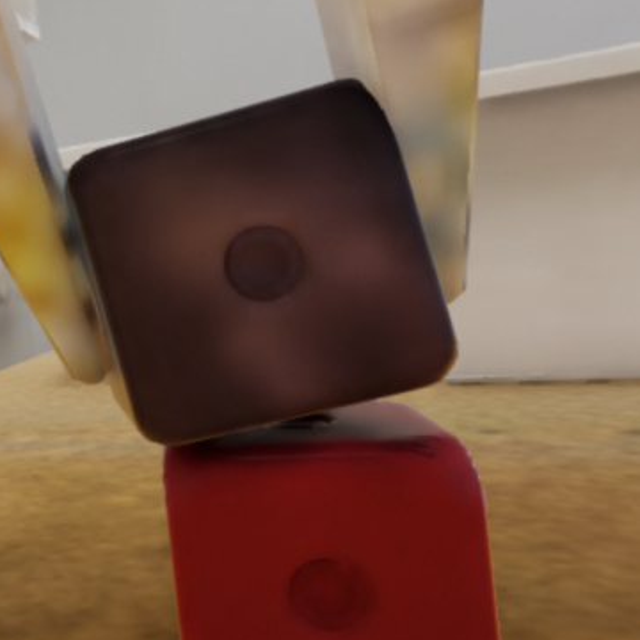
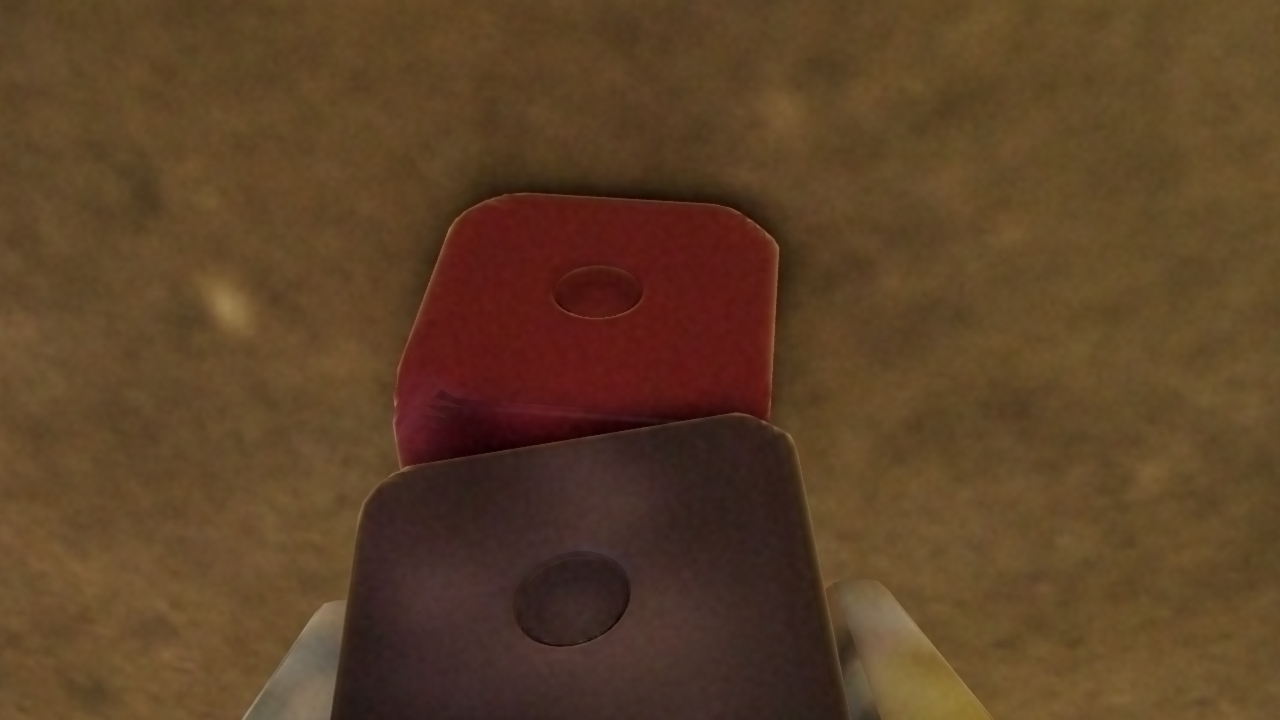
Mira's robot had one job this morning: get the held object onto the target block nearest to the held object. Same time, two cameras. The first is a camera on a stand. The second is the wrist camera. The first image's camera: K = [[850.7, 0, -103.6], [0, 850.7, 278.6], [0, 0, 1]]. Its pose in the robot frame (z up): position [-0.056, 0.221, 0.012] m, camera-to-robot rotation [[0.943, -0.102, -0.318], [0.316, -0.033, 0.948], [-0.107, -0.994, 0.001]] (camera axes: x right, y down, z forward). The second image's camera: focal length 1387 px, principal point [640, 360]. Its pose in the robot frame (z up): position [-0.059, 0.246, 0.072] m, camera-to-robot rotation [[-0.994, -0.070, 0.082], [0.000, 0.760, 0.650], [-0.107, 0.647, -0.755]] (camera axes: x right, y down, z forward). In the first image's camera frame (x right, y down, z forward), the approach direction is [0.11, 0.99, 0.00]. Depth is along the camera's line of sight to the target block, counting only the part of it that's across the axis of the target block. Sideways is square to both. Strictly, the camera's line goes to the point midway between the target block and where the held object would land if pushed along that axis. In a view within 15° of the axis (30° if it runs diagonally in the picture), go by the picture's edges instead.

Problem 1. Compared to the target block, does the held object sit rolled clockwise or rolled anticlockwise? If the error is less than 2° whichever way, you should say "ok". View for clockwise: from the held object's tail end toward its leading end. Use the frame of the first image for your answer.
anticlockwise
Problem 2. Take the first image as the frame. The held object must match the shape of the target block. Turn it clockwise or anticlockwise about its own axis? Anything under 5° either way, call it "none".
clockwise
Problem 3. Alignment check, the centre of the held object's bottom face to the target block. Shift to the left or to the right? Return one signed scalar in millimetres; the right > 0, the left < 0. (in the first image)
3
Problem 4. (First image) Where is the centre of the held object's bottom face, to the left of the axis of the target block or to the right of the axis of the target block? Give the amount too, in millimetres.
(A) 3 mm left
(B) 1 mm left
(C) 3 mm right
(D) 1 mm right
A
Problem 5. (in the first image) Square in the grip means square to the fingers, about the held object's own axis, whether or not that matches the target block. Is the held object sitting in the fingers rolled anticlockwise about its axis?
yes
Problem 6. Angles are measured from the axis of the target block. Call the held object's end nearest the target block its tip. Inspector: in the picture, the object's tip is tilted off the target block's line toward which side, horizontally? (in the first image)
Right
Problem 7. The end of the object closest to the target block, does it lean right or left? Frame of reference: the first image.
It leans right.
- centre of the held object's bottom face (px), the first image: [265, 399]
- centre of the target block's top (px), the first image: [294, 420]
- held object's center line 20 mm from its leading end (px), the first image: [223, 251]
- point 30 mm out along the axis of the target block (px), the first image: [269, 190]
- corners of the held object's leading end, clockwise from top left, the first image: [119, 412], [352, 356], [473, 381], [151, 456]
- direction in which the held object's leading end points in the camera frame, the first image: [0.26, 0.97, -0.05]
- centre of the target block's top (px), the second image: [577, 540]
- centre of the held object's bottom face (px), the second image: [608, 566]
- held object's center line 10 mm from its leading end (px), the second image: [612, 657]
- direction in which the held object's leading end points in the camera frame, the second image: [-0.05, -0.65, 0.76]
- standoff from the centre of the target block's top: 3 mm
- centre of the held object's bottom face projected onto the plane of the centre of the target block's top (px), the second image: [612, 541]
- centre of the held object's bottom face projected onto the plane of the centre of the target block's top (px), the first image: [268, 422]
